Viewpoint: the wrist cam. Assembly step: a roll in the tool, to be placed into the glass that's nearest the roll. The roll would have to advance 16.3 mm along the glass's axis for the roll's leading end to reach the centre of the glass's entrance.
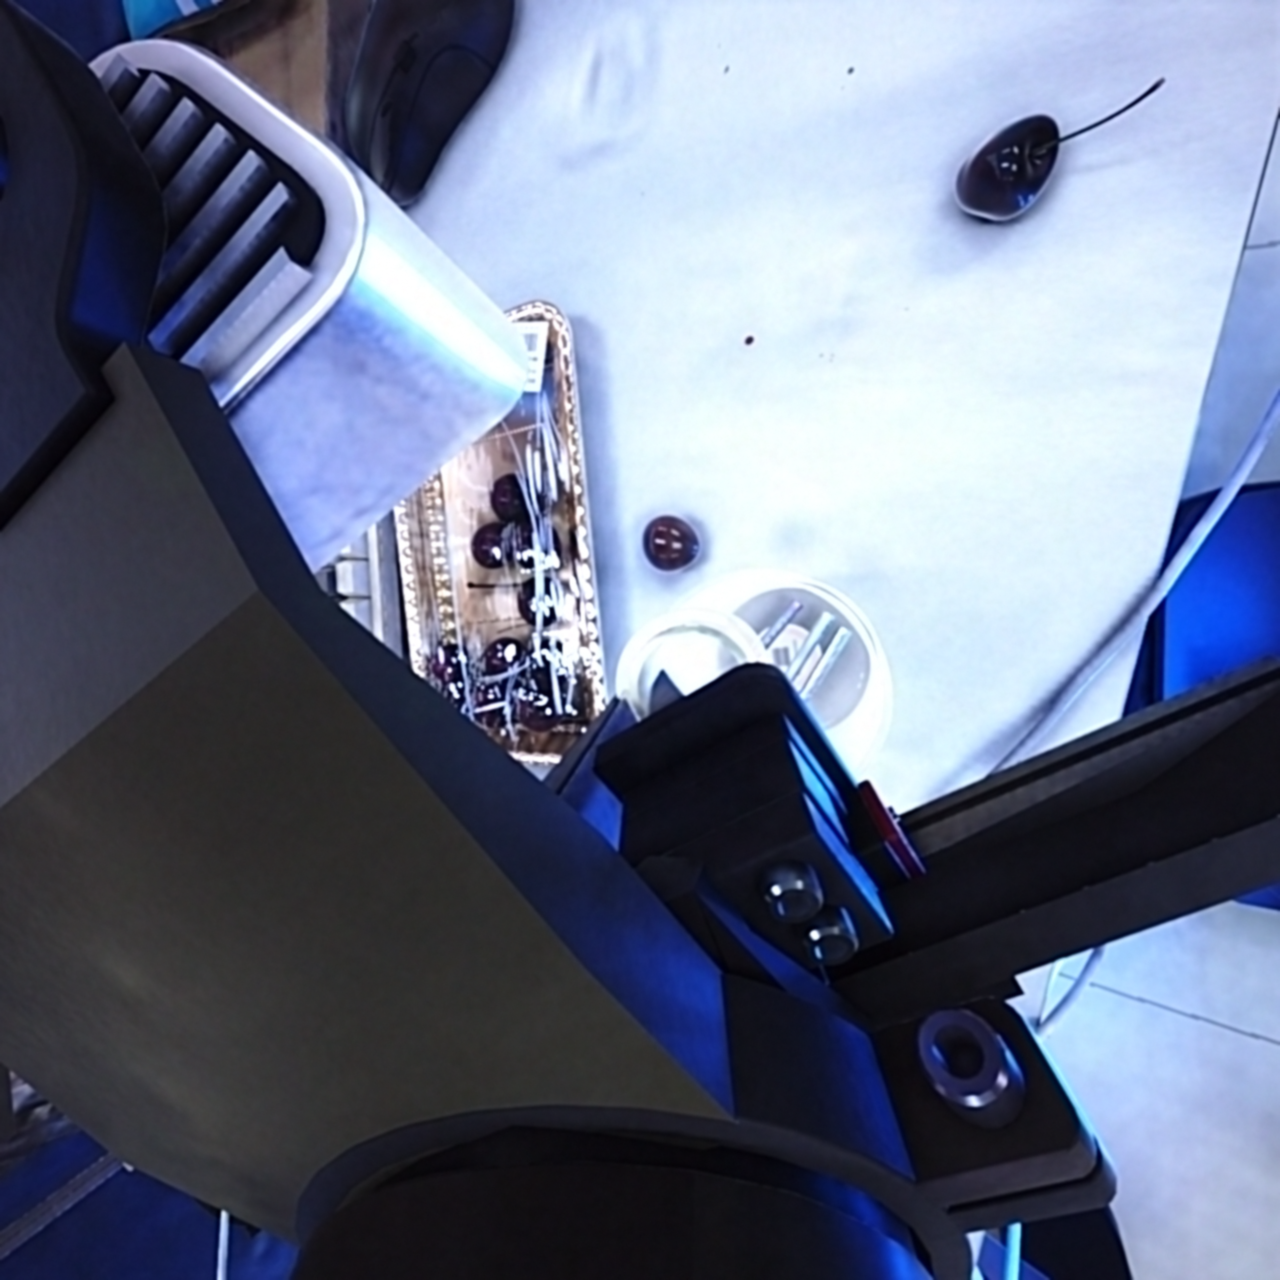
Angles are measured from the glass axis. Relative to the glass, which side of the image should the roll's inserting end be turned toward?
Right

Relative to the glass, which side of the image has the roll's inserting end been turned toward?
Left

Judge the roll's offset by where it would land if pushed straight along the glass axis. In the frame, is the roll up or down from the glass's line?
It's up from the line in the frame.

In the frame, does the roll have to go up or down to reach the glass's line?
It has to go down in the frame.

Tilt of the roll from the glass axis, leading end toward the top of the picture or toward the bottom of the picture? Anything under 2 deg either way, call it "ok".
ok
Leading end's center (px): (699, 676)
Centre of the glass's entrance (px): (751, 693)
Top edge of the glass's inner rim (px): (753, 575)
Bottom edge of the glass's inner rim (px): (748, 806)
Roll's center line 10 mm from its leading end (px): (694, 682)
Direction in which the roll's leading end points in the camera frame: [0.24, -0.12, 0.96]
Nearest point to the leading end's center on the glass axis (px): (738, 704)
